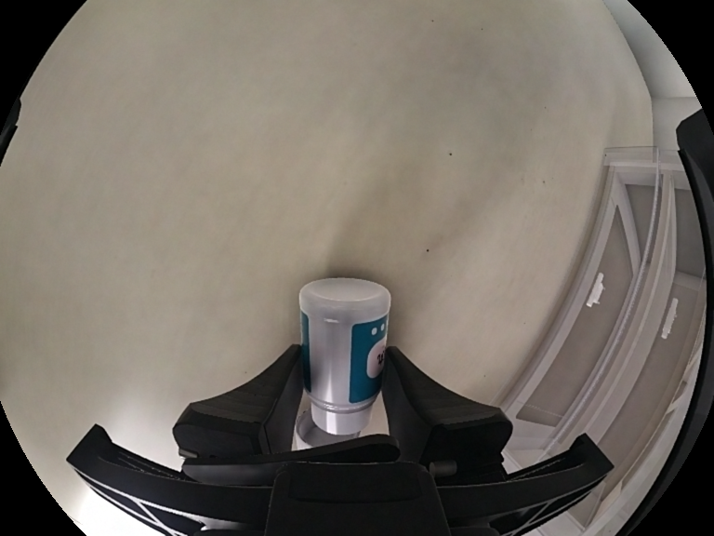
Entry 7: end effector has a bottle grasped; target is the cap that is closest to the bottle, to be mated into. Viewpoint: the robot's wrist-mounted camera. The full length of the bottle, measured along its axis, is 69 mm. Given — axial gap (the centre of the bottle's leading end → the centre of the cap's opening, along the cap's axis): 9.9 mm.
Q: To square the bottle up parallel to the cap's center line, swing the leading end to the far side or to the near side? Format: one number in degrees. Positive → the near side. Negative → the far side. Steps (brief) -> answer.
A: If it were straight, the bottle would be seen about 46° from end-on
It's seen about 46° from end-on
Its tail end leans 46 - 46 = 0°
=> 0
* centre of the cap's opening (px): [328, 425]
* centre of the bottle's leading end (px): [341, 413]
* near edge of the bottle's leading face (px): [342, 434]
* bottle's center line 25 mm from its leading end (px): [342, 376]
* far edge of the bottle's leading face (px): [341, 395]
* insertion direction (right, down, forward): [-0.05, 0.98, 0.21]
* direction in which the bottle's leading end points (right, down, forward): [-0.04, 0.98, 0.21]
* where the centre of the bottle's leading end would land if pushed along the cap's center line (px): [341, 425]
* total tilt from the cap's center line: 1°
